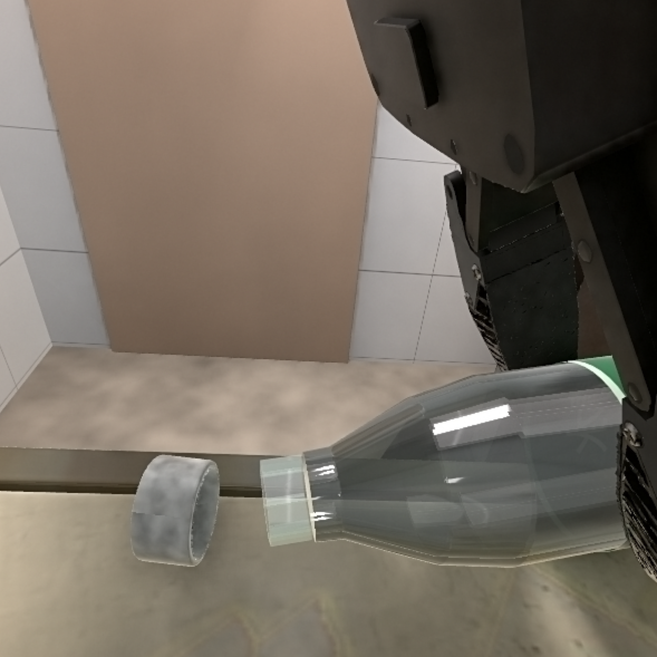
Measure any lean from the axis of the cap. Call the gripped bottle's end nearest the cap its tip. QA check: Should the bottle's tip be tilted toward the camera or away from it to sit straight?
The tip should be tilted 5° away from the camera.
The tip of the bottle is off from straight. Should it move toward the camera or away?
away
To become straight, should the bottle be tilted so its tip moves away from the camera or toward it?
It should be tilted so its tip moves away from the camera.
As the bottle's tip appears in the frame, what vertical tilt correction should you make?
Tip tilted up
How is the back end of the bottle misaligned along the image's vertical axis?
Tilted up
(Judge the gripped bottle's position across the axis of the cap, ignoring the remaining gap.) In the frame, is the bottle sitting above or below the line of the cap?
Above
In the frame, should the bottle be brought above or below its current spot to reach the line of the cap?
Below
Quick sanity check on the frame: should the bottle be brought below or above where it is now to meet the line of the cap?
Below
